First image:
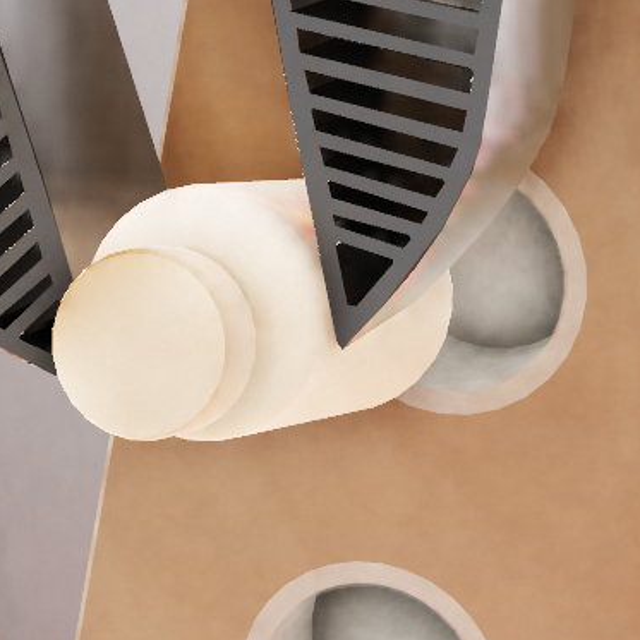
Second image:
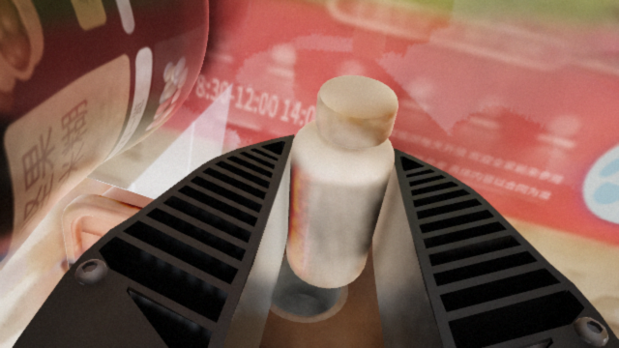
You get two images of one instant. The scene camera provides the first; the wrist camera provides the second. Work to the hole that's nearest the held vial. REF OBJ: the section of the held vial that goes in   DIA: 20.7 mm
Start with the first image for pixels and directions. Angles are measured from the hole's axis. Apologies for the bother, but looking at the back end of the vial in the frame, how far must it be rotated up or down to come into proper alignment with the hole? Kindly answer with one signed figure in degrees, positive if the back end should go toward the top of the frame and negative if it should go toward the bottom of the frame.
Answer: -11°

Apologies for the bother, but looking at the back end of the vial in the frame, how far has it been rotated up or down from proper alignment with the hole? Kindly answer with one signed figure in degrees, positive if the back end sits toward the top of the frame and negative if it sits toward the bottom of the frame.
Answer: +11°

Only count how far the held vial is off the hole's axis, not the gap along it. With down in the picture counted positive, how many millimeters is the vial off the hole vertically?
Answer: -1.8 mm

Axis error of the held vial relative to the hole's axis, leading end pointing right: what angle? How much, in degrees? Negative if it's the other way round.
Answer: +2

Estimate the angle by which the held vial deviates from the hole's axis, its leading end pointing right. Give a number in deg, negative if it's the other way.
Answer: +2
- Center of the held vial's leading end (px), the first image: [346, 293]
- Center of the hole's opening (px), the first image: [449, 277]
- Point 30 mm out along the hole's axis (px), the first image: [356, 361]
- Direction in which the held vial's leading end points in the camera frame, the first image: [0.25, -0.06, 0.97]
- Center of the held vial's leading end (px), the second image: [325, 256]
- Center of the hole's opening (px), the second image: [303, 284]
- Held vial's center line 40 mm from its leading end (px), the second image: [346, 134]
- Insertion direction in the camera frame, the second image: [-0.10, 0.84, 0.53]
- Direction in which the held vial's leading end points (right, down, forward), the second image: [-0.07, 0.73, 0.68]
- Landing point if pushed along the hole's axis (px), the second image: [319, 295]
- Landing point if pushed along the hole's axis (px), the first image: [393, 255]

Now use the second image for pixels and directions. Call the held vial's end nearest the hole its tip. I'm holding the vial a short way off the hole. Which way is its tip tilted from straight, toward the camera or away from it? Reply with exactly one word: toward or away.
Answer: away
